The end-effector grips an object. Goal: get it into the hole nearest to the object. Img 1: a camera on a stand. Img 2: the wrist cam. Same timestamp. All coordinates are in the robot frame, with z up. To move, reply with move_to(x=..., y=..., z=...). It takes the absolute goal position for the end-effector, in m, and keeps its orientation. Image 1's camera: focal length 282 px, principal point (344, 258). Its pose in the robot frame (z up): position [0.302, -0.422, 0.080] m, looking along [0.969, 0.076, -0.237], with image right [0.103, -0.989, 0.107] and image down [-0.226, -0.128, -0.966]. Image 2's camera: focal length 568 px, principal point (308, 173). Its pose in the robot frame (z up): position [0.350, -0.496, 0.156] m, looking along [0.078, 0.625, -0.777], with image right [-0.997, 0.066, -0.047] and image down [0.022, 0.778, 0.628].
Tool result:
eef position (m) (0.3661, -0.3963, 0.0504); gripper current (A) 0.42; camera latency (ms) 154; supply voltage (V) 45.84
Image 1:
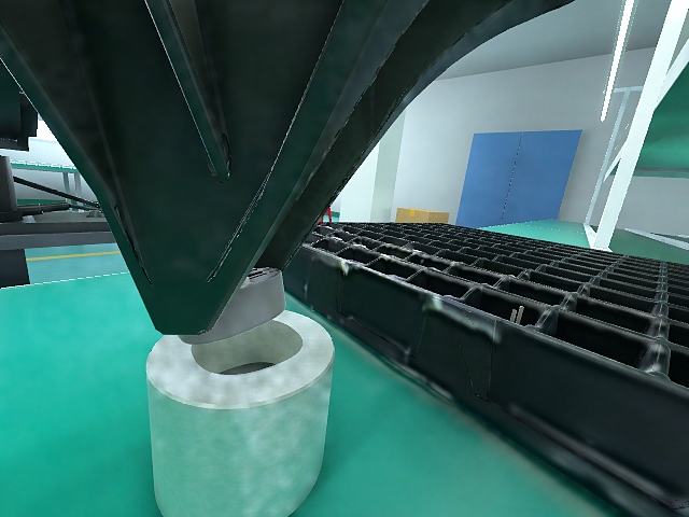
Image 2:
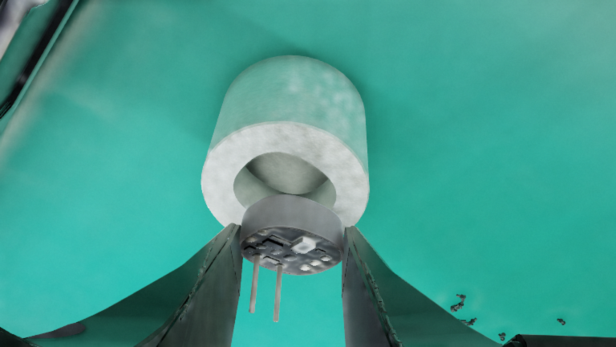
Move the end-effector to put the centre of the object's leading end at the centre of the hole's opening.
move_to(x=0.3686, y=-0.3993, z=0.0430)

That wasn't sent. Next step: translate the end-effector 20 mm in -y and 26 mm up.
move_to(x=0.3661, y=-0.4163, z=0.0764)
